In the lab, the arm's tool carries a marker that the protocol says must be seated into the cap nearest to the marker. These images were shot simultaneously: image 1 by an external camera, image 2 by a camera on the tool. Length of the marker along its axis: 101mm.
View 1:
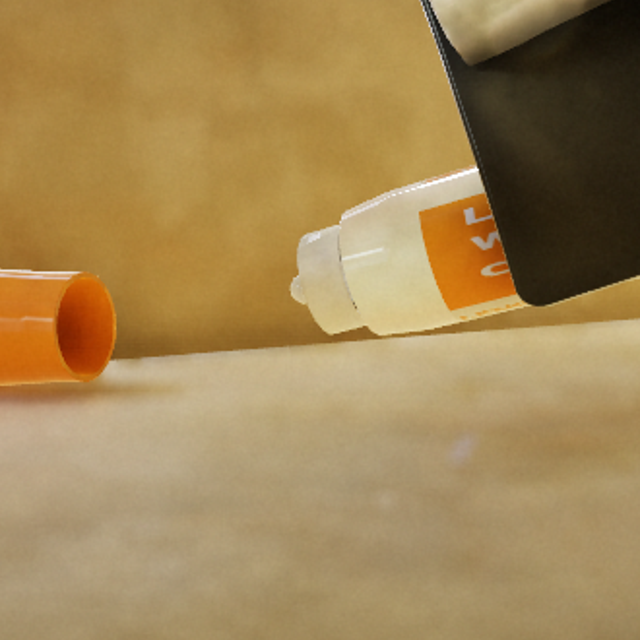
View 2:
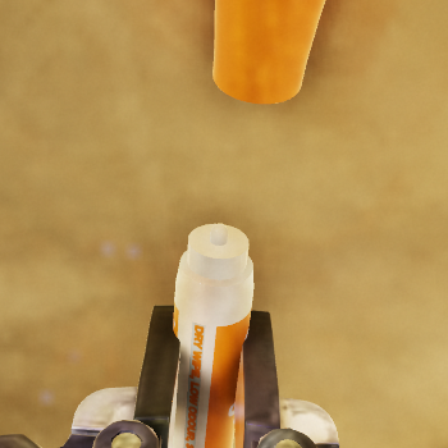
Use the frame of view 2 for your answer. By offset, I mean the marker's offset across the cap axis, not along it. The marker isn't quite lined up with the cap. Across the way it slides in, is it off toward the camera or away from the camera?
toward
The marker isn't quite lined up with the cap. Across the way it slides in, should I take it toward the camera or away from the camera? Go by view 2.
away
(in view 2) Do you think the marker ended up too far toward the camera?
Yes
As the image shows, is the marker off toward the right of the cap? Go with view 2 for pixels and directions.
No
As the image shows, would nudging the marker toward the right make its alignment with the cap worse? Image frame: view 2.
No
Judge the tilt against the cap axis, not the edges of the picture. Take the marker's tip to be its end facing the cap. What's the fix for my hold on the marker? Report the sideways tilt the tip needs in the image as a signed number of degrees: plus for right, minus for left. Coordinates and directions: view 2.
2°
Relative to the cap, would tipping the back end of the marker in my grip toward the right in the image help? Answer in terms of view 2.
No
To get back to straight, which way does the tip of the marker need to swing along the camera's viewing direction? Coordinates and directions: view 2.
Toward the camera
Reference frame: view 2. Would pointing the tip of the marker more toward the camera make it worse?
No
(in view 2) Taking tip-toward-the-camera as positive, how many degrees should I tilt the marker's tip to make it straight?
13 degrees
